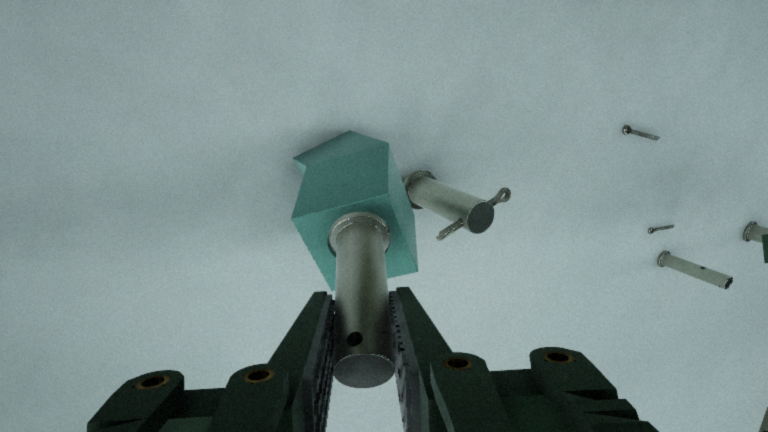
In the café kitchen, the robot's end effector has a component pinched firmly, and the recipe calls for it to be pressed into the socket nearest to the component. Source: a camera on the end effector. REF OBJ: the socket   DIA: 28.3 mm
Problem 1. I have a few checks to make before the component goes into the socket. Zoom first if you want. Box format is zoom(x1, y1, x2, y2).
zoom(150, 72, 510, 432)
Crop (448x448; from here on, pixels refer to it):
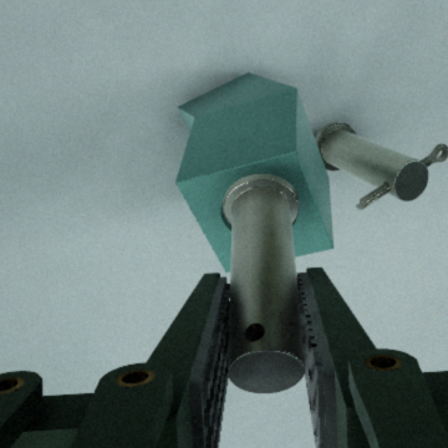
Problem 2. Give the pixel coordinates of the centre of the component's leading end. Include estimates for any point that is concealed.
(261, 203)
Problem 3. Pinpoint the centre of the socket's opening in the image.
(259, 213)
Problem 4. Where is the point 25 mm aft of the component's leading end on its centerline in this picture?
(262, 255)
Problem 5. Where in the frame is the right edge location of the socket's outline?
(297, 216)
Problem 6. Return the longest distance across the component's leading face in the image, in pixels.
76 px
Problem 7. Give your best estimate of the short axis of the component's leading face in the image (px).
58 px
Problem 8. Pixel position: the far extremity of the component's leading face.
(258, 230)
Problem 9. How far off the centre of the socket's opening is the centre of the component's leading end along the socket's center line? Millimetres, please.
9.5 mm
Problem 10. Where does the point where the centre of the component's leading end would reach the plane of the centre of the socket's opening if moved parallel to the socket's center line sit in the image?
(262, 186)
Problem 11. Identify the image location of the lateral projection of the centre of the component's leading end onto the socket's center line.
(257, 230)
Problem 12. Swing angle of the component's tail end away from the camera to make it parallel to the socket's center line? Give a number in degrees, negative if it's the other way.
-1
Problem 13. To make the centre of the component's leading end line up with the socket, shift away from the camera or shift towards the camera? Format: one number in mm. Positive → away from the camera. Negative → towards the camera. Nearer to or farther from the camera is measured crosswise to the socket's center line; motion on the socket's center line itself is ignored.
12.7
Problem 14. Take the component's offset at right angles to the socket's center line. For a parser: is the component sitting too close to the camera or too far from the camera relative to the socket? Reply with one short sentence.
It is too close to the camera.
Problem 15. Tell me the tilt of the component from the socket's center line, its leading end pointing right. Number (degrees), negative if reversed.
-4
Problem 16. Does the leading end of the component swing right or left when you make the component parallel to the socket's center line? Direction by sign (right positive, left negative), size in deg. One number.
4
